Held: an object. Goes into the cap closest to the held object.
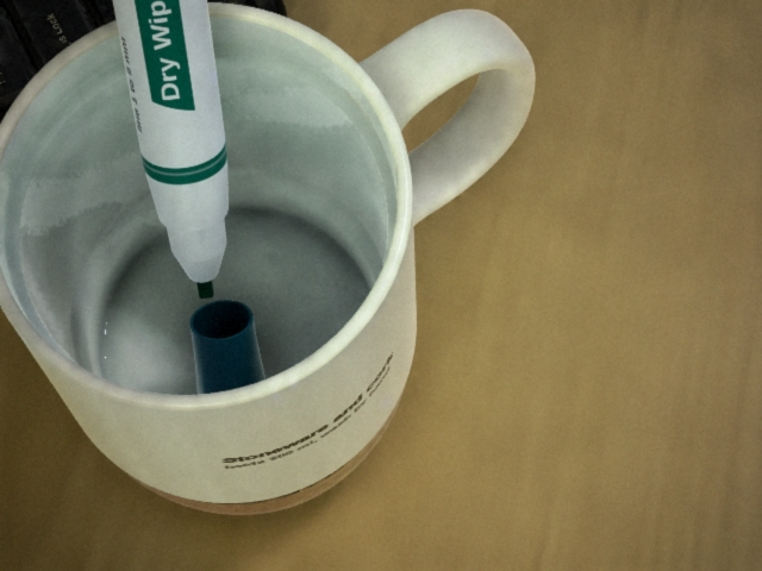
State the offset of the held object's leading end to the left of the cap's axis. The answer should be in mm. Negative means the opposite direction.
2.3

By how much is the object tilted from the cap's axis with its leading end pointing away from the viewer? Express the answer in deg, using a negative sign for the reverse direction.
-0.3

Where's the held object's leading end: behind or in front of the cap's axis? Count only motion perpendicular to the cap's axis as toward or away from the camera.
In front

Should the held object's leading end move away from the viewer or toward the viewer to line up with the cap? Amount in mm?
Away, 6.8 mm
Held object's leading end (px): (207, 298)
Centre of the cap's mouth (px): (221, 319)
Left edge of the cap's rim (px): (192, 324)
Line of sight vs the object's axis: 51.9°
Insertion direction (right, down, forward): [0.07, 0.78, 0.63]
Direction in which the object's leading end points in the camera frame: [0.07, 0.78, 0.62]
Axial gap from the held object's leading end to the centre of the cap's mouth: 12.3 mm
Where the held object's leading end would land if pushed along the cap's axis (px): (214, 340)
